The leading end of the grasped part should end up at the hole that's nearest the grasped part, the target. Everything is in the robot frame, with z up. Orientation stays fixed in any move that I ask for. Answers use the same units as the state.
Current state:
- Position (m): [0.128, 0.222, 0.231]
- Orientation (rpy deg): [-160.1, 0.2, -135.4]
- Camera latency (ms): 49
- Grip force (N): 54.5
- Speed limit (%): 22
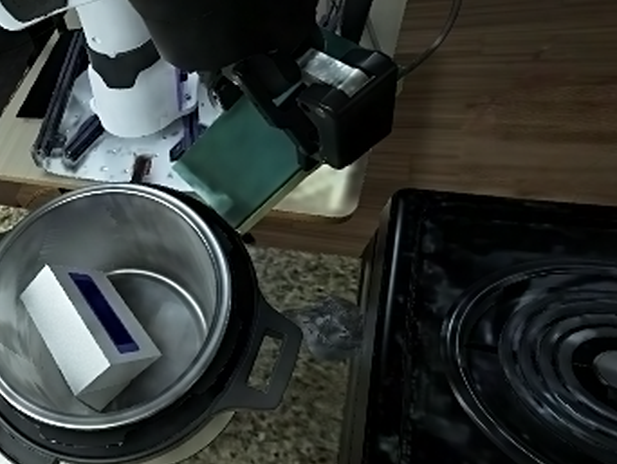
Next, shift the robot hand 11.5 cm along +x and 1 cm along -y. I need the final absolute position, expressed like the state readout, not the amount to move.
[0.243, 0.212, 0.231]
